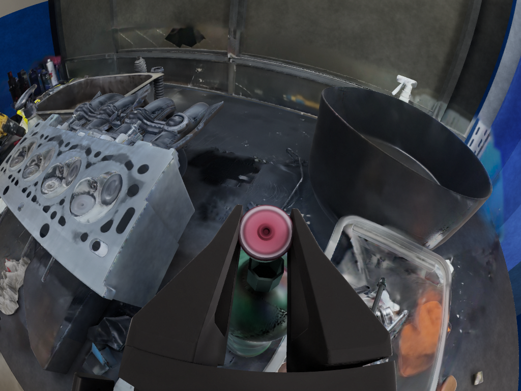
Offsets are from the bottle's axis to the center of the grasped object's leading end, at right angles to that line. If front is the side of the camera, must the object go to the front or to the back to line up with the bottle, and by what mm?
To the front, 9.3 mm.
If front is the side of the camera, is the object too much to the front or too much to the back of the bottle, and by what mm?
Too much to the back, 9.3 mm.
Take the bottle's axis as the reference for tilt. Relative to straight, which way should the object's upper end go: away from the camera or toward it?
Its upper end should go away from the camera.
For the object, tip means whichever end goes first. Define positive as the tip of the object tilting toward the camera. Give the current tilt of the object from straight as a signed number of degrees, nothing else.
-26
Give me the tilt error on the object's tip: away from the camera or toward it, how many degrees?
Away from the camera, 26°
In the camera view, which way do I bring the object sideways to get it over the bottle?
To the right
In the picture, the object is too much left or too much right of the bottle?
Too much left
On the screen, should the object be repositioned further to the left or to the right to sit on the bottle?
It should be repositioned further to the right.
